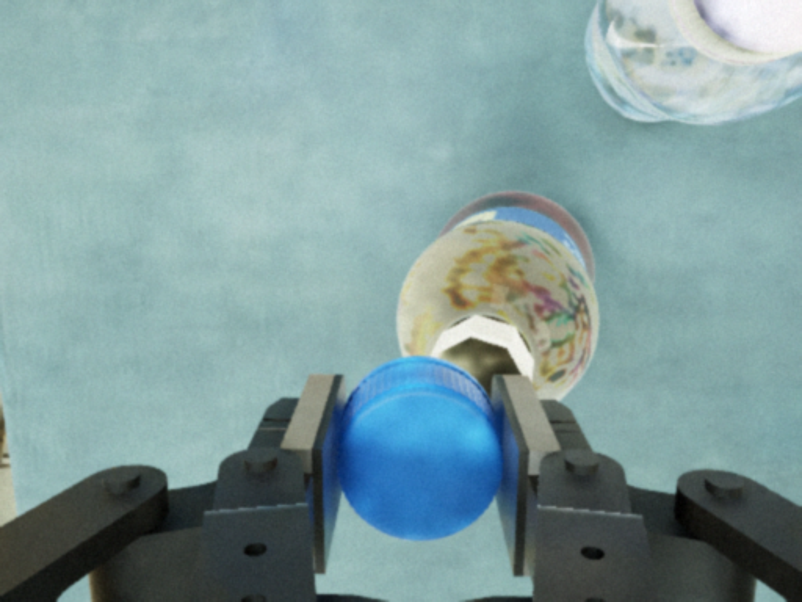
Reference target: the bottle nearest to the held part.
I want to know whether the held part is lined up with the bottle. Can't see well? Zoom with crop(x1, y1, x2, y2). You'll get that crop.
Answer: crop(270, 270, 570, 570)
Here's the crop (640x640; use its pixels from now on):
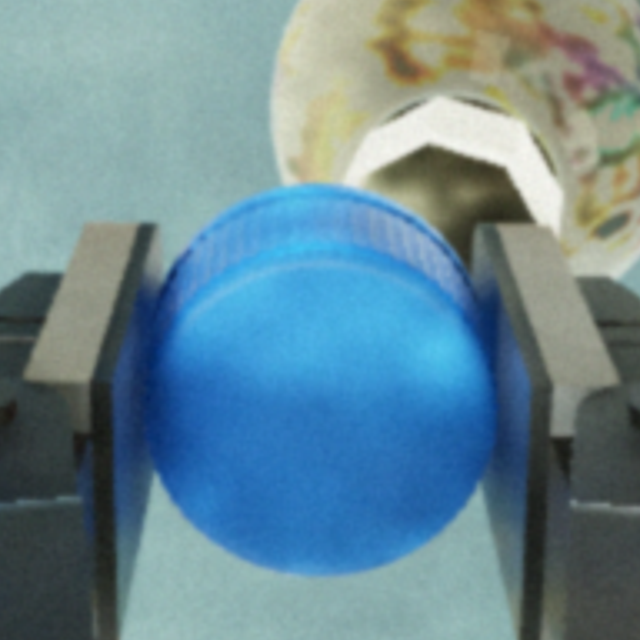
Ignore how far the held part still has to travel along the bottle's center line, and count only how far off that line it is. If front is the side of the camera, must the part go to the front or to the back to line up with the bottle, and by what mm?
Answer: To the front, 3.1 mm.
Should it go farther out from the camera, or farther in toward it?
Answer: Farther in toward the camera, 3.1 mm.
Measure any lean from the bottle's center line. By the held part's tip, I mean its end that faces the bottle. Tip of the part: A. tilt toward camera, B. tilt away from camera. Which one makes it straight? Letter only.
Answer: A
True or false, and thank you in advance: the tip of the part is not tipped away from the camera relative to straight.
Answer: False
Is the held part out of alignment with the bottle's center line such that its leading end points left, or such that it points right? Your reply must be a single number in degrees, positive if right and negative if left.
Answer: -10
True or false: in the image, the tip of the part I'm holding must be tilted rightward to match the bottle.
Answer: True
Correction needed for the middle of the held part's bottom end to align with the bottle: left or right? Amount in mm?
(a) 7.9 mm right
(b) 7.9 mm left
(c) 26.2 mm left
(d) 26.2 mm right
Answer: a
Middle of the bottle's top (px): x=439, y=242
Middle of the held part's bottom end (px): x=316, y=341
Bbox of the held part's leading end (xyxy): [152, 182, 480, 493]
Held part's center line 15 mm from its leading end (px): x=320, y=405
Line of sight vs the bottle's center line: 20°
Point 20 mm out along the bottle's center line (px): x=418, y=309
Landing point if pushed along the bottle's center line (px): x=362, y=240
